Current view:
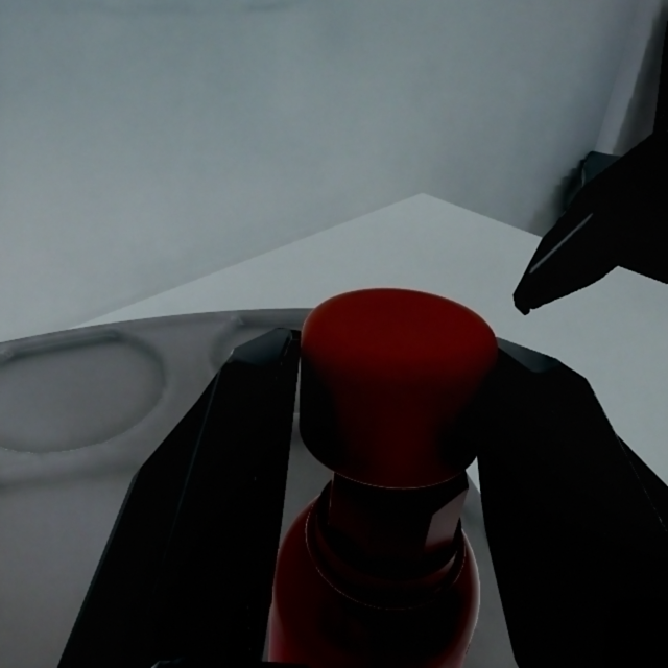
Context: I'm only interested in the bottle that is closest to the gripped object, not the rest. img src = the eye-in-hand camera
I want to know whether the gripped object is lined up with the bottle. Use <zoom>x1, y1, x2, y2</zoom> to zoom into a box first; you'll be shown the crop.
<zoom>190, 220, 540, 570</zoom>
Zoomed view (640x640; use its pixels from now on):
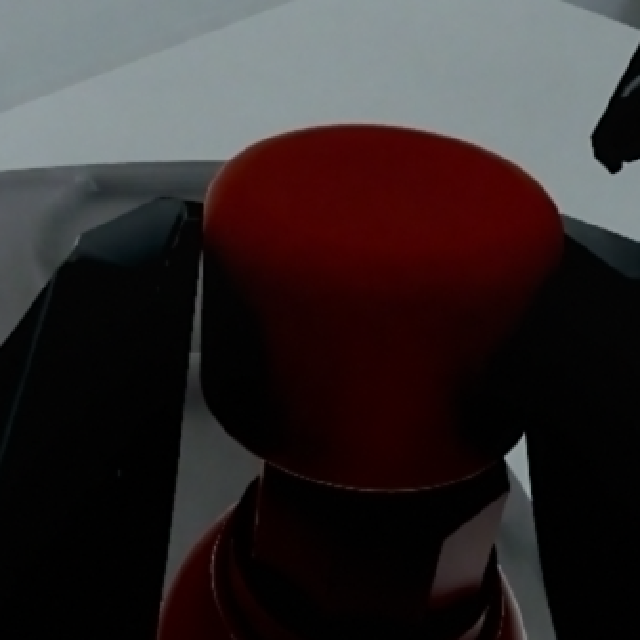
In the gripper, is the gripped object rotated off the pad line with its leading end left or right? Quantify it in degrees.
left, 1°
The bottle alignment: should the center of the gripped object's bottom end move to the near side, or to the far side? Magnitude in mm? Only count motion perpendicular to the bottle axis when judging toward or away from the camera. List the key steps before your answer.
Leading end at (363, 381), bottle at (386, 437)
Gap along the axis ≈ 8.5 mm
Pushed straight on, it lands at (352, 445)
Its miss has a component of 15.7 px to the near side
Scale that way ≈ 7.38 px/mm
Offset = 15.7 / 7.38 = 2.1 mm
Answer: far side, 2.1 mm
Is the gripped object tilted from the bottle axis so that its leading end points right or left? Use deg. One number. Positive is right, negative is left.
3
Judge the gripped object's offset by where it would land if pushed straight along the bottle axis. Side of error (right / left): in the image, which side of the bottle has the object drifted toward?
Left
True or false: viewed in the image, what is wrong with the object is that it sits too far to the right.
False
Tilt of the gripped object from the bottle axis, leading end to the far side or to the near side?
near side
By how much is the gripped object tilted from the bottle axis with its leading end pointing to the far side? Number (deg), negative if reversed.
-6
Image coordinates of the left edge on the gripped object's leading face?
(204, 355)
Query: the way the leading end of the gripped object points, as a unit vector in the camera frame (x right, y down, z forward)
[-0.05, 0.89, 0.46]
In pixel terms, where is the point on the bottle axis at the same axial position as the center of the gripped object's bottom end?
(399, 372)
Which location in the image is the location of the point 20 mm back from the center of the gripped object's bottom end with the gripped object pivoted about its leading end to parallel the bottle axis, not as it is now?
(396, 202)
